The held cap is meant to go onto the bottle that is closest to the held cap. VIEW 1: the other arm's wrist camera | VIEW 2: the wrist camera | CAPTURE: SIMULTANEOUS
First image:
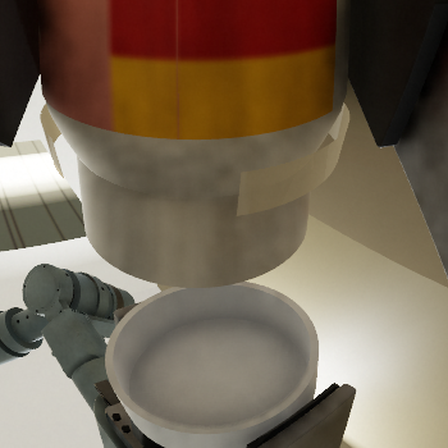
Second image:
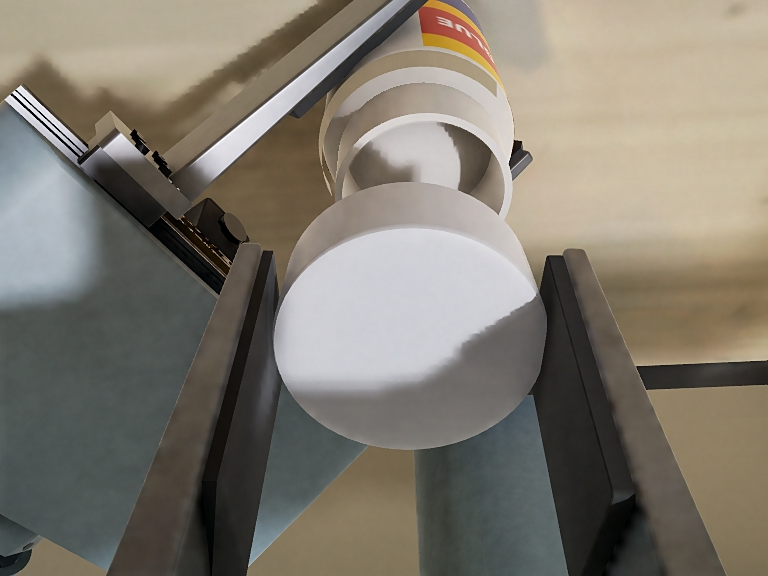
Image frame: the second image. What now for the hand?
Swing the held cap's tail end 8° further from the camera, pivoting on its leading end. Shift the held cap 5 mm to the right. Then push it straight on.
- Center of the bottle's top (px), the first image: [196, 217]
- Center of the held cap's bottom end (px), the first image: [210, 347]
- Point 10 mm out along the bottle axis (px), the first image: [196, 252]
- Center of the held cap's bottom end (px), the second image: [407, 296]
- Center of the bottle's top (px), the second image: [423, 196]
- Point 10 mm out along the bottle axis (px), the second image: [424, 218]
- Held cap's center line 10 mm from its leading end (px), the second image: [408, 322]
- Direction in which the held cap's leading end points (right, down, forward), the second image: [0.00, -0.52, 0.86]
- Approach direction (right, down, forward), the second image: [0.00, -0.63, 0.77]
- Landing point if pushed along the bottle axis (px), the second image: [403, 197]
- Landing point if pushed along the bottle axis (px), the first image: [210, 228]
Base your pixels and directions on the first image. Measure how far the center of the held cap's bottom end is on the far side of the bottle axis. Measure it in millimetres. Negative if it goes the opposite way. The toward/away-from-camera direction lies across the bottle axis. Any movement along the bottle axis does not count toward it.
-4
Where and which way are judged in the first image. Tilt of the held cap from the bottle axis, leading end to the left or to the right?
Left
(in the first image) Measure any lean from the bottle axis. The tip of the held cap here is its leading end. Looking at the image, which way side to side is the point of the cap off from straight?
Left
